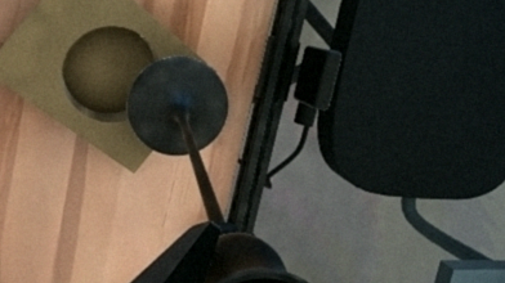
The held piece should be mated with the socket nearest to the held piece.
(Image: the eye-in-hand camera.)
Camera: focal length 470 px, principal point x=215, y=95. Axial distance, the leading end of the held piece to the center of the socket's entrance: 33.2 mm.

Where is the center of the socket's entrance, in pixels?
x=113, y=75
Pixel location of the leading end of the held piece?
x=178, y=106
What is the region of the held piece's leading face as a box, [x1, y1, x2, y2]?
[126, 55, 227, 154]
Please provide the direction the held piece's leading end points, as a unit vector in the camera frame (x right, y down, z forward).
[-0.15, -0.19, 0.97]
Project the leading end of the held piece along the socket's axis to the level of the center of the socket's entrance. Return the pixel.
x=168, y=96
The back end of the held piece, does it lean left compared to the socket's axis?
yes
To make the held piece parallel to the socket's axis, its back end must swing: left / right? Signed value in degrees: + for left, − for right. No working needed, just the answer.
-9
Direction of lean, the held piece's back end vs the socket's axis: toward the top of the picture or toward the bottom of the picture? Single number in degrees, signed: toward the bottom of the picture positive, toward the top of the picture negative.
-1
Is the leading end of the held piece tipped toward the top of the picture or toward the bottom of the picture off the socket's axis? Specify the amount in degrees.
1° down
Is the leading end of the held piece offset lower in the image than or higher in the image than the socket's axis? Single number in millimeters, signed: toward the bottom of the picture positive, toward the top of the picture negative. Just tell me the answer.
18.0
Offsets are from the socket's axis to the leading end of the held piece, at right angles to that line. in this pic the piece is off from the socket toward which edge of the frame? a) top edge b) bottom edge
b
